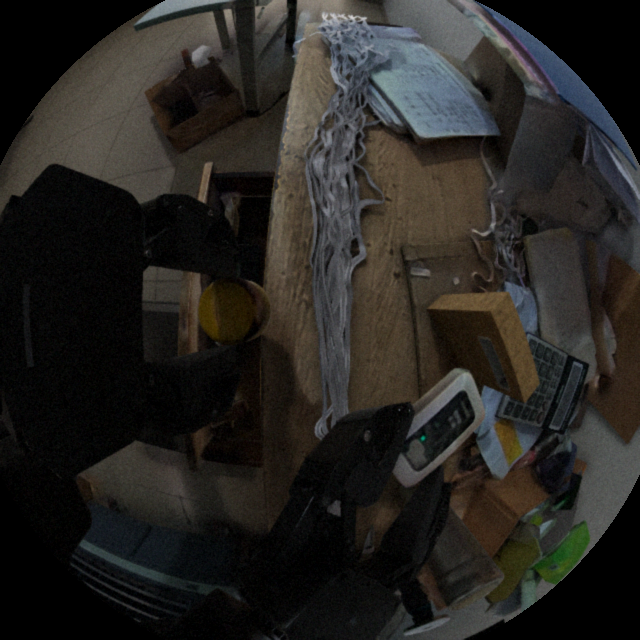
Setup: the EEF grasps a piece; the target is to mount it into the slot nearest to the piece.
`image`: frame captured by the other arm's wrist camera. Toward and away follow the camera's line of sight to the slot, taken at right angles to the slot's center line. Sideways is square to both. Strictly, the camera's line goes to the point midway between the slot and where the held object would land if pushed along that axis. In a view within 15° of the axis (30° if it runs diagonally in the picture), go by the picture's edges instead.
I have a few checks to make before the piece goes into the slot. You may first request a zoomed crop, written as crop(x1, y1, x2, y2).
crop(360, 290, 590, 520)
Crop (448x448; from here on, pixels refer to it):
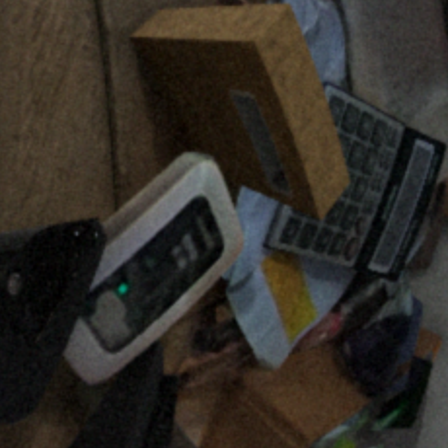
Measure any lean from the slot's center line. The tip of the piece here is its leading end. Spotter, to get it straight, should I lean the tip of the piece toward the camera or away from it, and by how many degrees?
Toward the camera, 8°
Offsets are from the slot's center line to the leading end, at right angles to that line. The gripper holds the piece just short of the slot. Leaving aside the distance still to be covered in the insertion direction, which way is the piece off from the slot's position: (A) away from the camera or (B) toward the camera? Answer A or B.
B
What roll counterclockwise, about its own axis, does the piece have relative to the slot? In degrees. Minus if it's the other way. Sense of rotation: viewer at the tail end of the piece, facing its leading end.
2
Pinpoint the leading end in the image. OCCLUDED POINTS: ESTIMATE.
(223, 196)
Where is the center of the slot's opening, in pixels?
(264, 146)
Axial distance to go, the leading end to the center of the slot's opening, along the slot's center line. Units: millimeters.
34.6 mm
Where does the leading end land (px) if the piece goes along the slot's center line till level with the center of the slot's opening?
(269, 145)
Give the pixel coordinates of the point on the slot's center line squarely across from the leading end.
(218, 195)
